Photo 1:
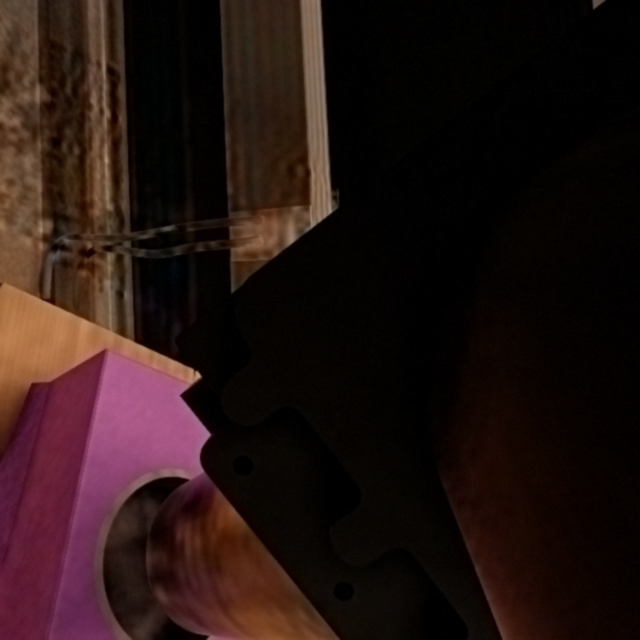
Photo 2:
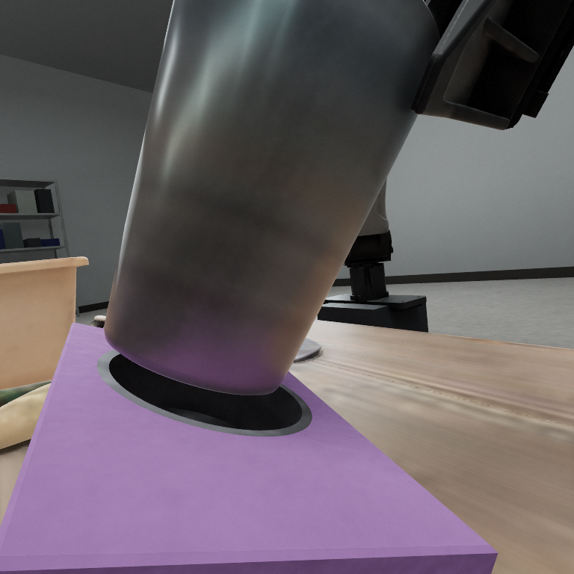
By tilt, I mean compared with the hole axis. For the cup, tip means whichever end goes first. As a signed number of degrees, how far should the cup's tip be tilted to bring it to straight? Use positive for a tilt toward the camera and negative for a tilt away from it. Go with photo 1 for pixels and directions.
+3°

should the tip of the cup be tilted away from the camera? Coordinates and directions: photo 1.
no

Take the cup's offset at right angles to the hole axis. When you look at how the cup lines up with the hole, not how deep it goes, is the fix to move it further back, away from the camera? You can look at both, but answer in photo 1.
No

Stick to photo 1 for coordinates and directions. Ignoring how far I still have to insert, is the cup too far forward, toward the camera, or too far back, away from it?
It's too far back.
